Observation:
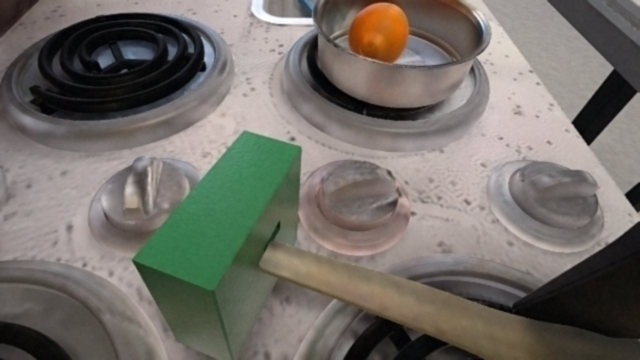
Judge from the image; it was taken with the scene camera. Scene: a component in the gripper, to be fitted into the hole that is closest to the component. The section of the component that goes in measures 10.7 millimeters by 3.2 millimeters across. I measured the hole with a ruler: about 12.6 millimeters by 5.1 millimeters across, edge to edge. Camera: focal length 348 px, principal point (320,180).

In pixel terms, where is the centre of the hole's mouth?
(272,237)
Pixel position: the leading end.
(265,254)
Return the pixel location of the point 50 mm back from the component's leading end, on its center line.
(419,310)
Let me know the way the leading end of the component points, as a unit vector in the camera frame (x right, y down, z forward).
[-0.94, -0.29, 0.20]
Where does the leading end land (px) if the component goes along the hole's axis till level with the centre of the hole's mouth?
(263,254)
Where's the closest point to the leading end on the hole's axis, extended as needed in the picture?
(273,238)
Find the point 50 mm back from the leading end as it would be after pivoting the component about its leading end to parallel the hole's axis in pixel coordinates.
(419,309)
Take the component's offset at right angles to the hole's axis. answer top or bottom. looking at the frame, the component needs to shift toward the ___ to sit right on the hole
top
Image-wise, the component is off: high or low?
Low
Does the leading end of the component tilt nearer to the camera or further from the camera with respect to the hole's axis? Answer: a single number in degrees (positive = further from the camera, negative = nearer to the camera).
1
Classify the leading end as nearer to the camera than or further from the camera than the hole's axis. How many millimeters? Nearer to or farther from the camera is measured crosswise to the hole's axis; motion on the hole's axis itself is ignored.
Nearer, 3.3 mm
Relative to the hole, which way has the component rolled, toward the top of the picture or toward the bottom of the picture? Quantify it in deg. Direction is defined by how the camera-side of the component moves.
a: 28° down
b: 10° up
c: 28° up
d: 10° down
d
